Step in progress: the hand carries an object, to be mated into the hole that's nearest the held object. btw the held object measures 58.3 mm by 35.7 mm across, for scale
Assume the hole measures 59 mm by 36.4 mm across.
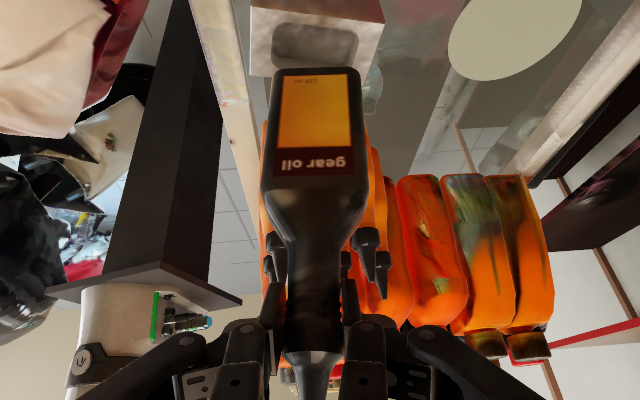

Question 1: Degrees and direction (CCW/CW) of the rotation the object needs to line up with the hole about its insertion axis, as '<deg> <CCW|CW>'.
13 CW
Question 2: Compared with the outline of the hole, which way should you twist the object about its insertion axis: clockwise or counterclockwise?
Twist it clockwise.
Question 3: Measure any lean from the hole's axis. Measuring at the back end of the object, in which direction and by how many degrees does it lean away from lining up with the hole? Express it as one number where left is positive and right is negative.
+5°
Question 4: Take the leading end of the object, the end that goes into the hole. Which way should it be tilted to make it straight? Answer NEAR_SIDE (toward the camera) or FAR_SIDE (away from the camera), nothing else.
NEAR_SIDE
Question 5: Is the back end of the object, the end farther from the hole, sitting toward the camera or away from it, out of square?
Toward the camera
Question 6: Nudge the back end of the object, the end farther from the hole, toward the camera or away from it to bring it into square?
Away from it
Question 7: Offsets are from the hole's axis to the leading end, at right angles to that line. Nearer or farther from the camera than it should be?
farther
